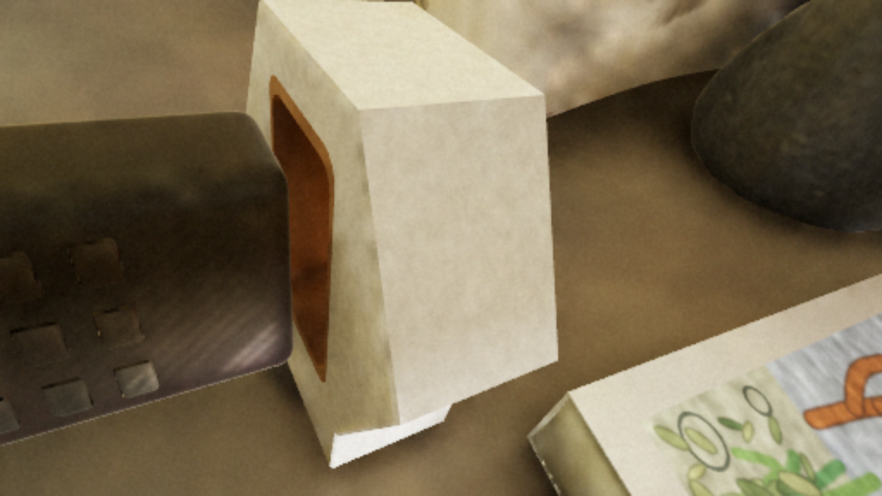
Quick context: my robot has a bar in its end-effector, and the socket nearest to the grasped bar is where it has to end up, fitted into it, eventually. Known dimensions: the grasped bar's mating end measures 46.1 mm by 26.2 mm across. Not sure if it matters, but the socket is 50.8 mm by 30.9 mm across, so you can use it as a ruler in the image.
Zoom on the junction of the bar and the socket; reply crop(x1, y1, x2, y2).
crop(0, 56, 440, 496)
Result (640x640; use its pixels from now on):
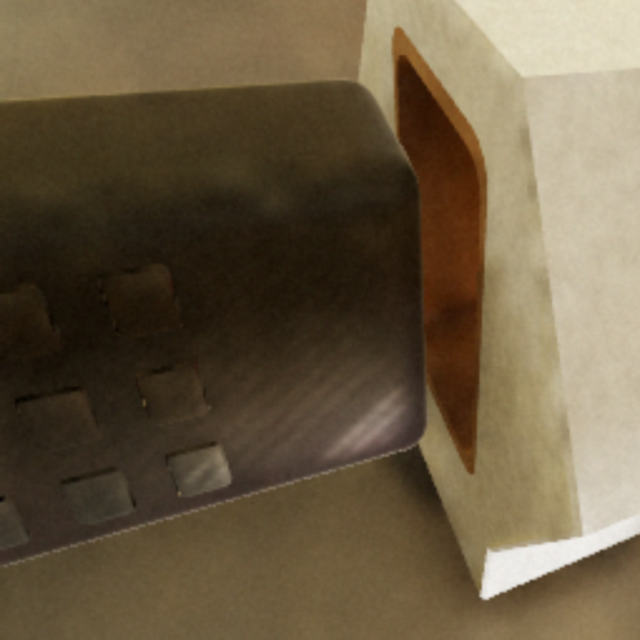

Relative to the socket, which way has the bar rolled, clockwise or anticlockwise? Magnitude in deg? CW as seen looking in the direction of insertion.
1° anticlockwise

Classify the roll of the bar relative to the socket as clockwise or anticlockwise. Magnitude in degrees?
1° anticlockwise

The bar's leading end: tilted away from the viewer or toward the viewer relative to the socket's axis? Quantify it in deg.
1° toward

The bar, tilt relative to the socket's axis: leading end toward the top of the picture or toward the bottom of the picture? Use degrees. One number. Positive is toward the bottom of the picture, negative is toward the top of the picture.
1

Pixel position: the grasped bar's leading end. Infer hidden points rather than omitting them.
(404,270)

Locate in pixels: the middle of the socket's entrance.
(435,267)

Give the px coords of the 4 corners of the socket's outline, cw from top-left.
(395,40), (482,167), (470,467), (407,327)

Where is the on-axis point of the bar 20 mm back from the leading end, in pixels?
(237,301)

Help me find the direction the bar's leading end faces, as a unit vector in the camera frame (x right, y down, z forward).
[0.87, -0.19, 0.46]

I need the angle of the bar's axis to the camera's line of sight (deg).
80

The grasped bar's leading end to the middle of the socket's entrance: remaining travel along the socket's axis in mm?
4 mm

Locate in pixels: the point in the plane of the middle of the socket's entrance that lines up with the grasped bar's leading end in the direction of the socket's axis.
(434,264)

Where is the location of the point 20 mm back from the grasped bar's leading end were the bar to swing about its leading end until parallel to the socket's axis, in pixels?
(237,303)
